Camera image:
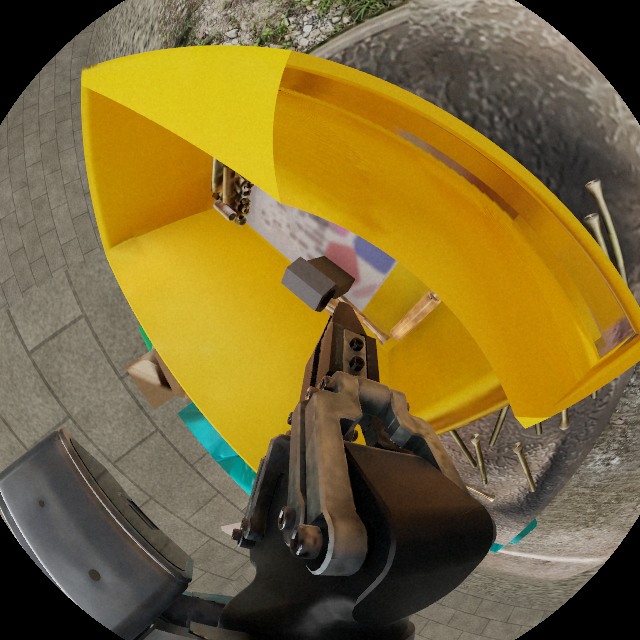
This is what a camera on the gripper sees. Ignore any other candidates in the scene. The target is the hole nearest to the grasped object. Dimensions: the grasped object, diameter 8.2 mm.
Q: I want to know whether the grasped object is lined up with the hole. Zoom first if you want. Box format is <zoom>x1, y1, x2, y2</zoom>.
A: <zoom>270, 240, 370, 340</zoom>
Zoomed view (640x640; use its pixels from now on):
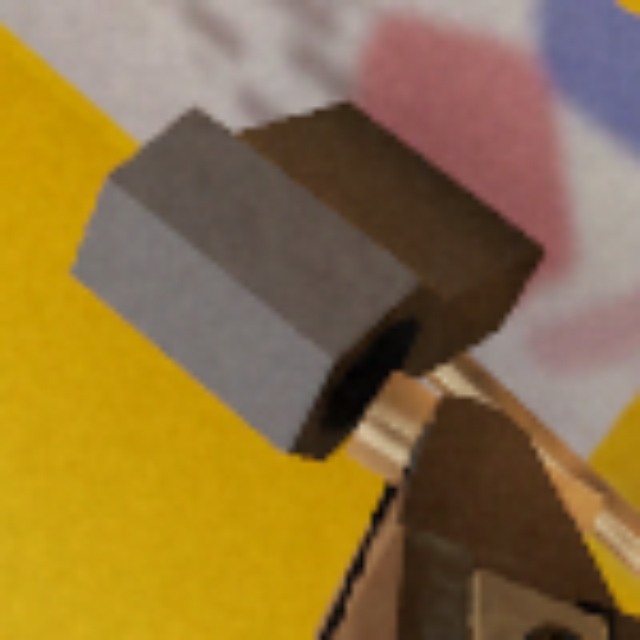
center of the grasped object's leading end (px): (370, 411)
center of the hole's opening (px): (370, 375)
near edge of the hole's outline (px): (354, 361)
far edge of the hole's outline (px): (386, 388)
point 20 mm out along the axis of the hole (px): (556, 527)
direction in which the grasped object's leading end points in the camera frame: [-0.85, -0.53, 0.05]
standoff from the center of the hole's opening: 1.0 mm
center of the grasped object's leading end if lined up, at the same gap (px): (380, 383)
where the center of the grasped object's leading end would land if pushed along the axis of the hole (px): (361, 404)
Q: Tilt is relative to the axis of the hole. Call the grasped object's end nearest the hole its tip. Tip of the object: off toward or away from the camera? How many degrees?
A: Toward, 12°
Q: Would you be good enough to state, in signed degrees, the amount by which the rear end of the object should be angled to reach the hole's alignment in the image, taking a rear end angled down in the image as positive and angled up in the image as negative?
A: +8°
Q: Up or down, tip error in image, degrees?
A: Down 8°
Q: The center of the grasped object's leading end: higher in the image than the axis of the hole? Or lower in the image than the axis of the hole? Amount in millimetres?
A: lower, 2.3 mm
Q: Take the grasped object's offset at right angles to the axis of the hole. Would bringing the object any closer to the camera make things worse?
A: No
